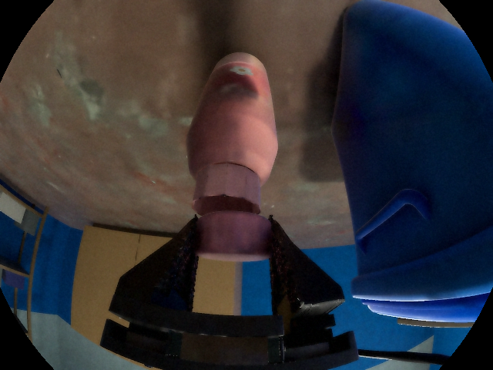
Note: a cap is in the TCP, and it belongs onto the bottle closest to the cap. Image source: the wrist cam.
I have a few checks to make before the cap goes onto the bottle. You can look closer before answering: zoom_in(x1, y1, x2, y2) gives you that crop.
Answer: zoom_in(180, 180, 310, 310)
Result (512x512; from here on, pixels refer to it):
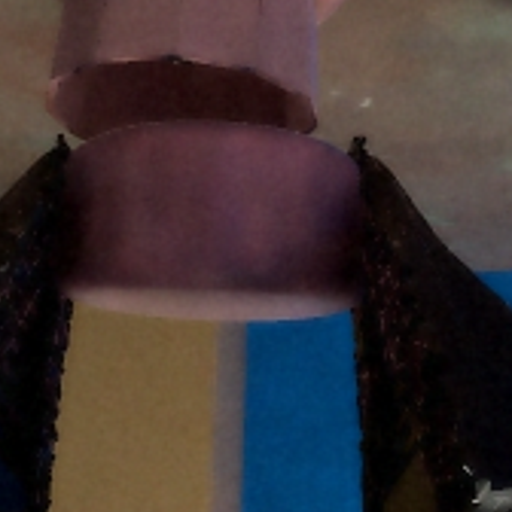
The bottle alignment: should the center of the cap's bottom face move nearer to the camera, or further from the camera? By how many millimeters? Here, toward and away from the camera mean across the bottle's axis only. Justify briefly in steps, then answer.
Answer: Leading end at (214, 167), bottle at (179, 118)
Gap along the axis ≈ 5.0 mm
Pushed straight on, it lands at (215, 142)
Its miss has a component of 21.4 px further from the camera
Scale that way ≈ 2.07 px/mm
Offset = 21.4 / 2.07 = 10.3 mm
Answer: nearer, 10.3 mm
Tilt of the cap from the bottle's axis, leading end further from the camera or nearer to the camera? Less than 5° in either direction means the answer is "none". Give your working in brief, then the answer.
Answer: If it were straight, the cap would be seen about 71° from end-on
It's seen about 73° from end-on
Its back end leans 73 - 71 = 2° further from the camera, so its leading end points nearer to the camera
Answer: none
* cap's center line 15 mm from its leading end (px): (211, 248)
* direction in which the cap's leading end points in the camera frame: [0.01, -0.87, 0.49]
